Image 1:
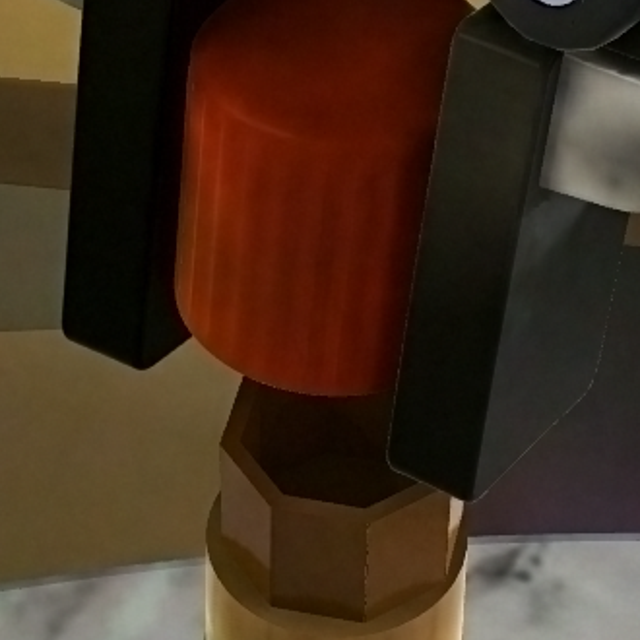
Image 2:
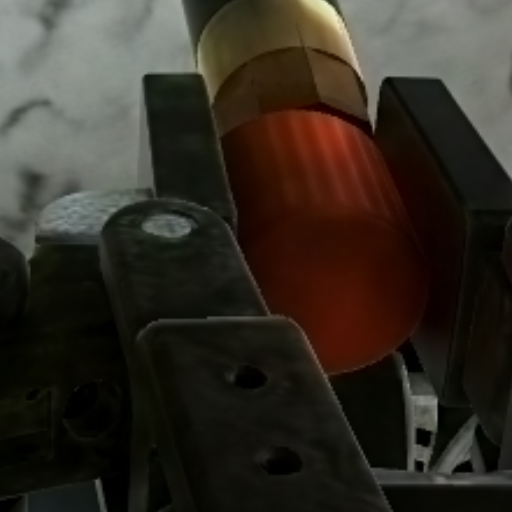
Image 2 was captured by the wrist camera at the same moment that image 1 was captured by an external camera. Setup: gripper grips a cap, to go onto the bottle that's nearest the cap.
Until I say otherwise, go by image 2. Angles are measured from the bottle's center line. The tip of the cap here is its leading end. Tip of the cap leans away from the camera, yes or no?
Yes

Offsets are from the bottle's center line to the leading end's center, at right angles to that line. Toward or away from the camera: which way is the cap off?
Toward the camera

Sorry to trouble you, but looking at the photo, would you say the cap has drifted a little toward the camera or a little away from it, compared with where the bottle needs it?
toward

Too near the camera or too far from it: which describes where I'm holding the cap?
Too near the camera.

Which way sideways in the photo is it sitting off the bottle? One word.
left

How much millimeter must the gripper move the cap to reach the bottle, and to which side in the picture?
2.5 mm to the right

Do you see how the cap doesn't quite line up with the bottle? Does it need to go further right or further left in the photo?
It needs to go further right.
